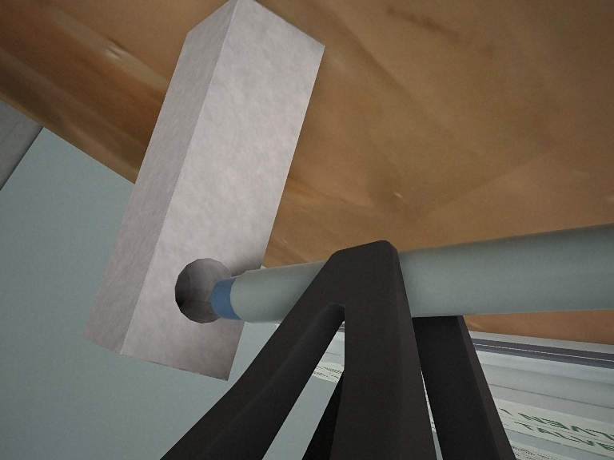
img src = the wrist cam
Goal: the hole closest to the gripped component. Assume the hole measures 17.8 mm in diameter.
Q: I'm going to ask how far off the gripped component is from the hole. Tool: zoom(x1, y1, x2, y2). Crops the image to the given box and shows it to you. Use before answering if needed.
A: zoom(100, 160, 320, 380)
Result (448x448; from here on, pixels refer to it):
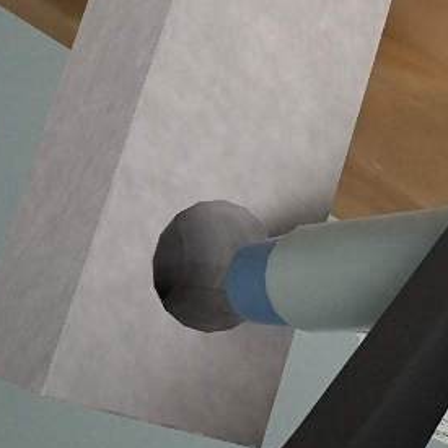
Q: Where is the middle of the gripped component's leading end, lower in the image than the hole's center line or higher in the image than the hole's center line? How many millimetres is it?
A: lower, 1.5 mm
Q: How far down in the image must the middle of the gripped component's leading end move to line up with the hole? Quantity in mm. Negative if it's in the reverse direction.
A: -1.5
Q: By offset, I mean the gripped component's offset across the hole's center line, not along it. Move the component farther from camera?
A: No
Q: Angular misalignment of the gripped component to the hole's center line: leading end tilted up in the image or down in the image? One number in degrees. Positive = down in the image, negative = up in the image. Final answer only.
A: 7
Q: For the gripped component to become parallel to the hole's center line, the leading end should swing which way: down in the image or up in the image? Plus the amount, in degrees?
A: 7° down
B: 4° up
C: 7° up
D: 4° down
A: C
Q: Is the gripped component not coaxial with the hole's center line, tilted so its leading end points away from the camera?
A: no
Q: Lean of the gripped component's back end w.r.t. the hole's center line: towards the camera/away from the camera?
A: away
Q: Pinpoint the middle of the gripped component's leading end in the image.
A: (259, 282)
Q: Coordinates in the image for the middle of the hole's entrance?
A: (215, 266)
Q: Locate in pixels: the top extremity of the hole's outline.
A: (225, 199)
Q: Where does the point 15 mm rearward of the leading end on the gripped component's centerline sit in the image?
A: (334, 276)
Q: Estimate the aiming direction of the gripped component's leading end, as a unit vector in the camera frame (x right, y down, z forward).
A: [-0.70, 0.13, 0.70]
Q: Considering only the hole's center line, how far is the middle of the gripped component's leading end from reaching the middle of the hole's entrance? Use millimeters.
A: 9.0 mm
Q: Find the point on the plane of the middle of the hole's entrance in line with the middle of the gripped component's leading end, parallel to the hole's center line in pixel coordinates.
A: (230, 278)
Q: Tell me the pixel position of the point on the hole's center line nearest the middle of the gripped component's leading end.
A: (244, 269)
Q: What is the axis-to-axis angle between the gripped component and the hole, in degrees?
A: 13°
